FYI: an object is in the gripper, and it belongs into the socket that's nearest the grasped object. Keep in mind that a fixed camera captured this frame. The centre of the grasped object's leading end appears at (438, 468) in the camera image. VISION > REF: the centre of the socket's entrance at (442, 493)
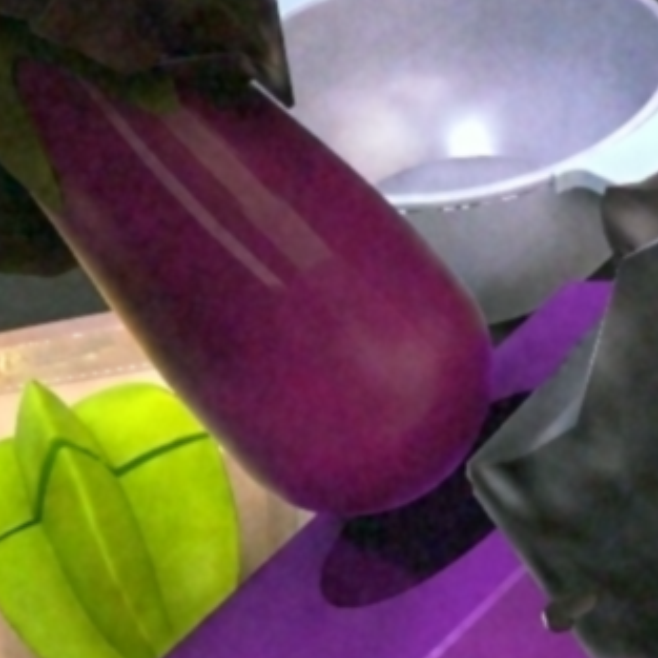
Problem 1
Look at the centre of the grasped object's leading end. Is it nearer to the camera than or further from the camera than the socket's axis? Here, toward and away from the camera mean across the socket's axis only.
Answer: Further
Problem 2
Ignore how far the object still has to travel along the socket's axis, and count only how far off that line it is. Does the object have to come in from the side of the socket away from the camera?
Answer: Yes
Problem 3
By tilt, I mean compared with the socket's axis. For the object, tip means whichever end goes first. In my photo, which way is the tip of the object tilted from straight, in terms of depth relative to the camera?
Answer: Away from the camera
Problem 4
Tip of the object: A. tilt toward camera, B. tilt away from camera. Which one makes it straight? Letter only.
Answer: A
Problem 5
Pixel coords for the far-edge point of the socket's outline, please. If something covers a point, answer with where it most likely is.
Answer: (411, 455)
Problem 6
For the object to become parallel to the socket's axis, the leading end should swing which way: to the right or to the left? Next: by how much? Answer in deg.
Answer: Left, 3 degrees
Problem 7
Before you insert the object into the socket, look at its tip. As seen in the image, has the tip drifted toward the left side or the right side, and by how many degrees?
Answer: The right side, 3 degrees
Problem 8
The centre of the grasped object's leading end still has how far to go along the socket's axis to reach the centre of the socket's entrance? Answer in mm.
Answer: 2.1 mm
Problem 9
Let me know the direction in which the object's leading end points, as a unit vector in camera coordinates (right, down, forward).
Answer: [0.64, 0.70, 0.31]
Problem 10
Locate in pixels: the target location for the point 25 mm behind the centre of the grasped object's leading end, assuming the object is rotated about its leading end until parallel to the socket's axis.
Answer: (295, 296)
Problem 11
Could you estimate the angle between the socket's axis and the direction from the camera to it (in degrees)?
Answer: 70 degrees
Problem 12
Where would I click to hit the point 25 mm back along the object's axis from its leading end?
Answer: (289, 307)
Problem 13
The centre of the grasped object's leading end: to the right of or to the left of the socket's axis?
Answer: Right
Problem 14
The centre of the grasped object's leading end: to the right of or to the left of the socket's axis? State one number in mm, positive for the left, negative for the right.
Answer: -1.4
